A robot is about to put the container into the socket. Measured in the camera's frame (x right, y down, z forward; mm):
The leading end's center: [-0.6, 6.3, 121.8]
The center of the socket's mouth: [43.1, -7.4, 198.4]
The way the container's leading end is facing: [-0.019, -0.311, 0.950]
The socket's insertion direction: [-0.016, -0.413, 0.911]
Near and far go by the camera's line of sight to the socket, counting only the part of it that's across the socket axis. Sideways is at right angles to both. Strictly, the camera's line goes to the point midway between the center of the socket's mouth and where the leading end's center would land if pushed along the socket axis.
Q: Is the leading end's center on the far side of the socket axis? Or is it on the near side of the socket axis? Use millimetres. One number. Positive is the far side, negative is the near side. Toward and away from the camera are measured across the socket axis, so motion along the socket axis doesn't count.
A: -33.2

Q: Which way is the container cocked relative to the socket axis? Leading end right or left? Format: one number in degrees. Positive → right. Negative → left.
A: -2

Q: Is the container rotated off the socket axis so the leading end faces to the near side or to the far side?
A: Far side

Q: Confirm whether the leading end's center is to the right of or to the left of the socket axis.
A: Left
